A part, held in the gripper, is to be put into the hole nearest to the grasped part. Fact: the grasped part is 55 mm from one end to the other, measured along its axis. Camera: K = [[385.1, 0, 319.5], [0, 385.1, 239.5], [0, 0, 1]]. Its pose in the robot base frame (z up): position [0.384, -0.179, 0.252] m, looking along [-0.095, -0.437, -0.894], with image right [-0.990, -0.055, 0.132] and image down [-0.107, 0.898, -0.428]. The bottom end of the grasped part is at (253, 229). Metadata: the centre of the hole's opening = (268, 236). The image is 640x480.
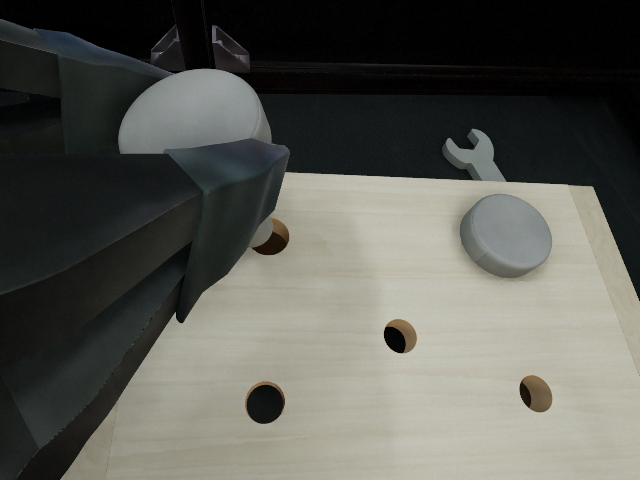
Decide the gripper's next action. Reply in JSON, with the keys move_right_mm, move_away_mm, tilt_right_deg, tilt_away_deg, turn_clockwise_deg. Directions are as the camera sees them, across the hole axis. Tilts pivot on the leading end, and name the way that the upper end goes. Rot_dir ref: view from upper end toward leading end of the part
{"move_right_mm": 5.4, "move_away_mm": 2.5, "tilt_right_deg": 14, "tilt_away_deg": -1, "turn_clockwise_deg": 0}
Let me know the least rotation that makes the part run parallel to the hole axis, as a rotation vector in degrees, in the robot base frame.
[1, -14, 0]
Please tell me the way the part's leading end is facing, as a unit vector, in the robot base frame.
[-0.24, -0.02, -0.97]
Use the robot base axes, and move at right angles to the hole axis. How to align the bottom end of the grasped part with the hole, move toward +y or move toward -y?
-y
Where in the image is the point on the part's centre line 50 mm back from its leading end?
(196, 134)
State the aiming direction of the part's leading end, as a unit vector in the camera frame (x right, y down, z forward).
[0.11, 0.42, 0.90]
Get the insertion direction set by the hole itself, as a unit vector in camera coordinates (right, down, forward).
[-0.13, 0.43, 0.89]
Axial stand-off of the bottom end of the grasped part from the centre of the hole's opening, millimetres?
11 mm
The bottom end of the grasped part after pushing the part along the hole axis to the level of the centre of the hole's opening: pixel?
(253, 242)
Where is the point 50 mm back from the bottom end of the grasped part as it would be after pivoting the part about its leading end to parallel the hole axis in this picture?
(248, 133)
